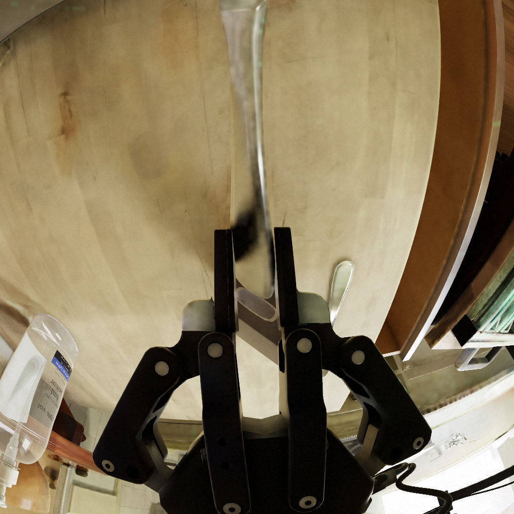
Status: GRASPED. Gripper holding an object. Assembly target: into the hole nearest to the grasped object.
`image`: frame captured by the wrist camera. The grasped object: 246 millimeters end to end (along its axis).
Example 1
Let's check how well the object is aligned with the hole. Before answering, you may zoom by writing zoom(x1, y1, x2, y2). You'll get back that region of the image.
zoom(190, 170, 430, 410)
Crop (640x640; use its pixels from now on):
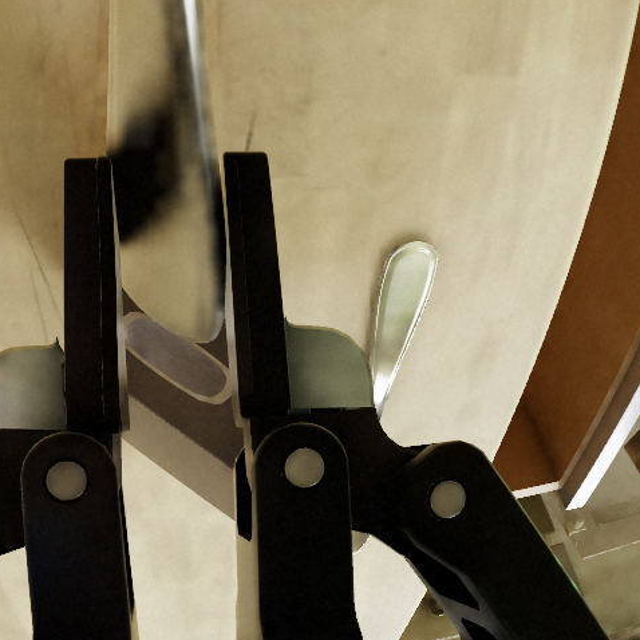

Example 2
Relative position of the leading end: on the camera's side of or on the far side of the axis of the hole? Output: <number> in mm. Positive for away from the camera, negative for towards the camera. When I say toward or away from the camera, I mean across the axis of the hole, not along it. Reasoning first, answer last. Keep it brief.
Leading end at x=169, y=320, hole at x=174, y=356
Gap along the axis ≈ 29.6 mm
Pushed straight in, it lands at x=175, y=379
Its miss has a component of 23.0 px towards the camera
Scale that way ≈ 3.98 px/mm
Offset = 23.0 / 3.98 = 5.8 mm
Answer: -5.8

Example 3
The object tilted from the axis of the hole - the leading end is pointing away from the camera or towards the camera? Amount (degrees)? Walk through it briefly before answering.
Leading end at x=169, y=320
50 mm back along its center line: x=159, y=141
If it were straight, that would be at x=151, y=143
The difference has a component of 0.8 px away from the camera
At about 5.7 px/mm, that's 0.8 / 5.7 = 0.1 mm
Its tail end leans asin(0.1 / 50) = 0° that way
Answer: 0 degrees

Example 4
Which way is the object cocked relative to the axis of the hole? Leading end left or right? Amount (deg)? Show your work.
Leading end at x=169, y=320
50 mm back along its center line: x=159, y=141
If it were straight, that would be at x=151, y=143
The difference has a component of 7.4 px right
At about 7.72 px/mm, that's 7.4 / 7.72 = 1.0 mm
Its tail end leans asin(1.0 / 50) = 1° that way, so its leading end points left
Answer: 1 degree left
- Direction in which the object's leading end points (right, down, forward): [0.02, 0.57, 0.82]
